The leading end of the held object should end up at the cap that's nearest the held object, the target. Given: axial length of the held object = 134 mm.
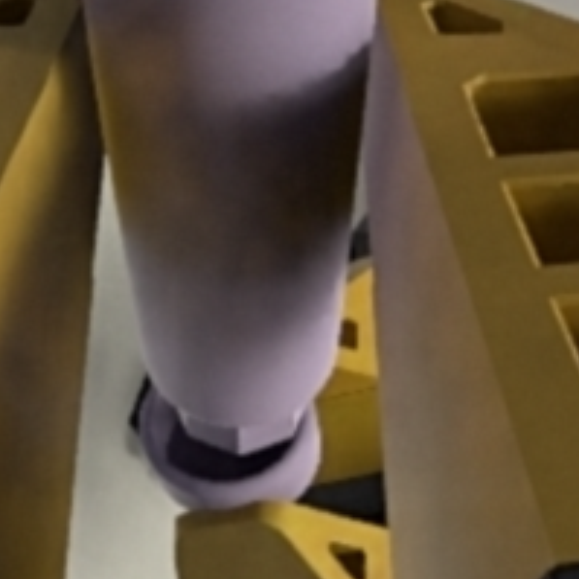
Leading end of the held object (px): [241, 392]
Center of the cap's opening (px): [224, 416]
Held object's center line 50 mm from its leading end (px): [234, 167]
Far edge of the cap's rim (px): [206, 355]
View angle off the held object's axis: 24°
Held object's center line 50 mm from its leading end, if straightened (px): [176, 157]
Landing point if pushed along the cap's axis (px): [242, 398]
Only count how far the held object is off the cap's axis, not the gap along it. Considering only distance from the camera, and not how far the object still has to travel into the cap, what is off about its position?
It is too far from the camera
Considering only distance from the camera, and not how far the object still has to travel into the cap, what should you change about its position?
Move it closer to the camera
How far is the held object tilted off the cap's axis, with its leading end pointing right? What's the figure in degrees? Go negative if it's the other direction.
-5
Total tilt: 6°
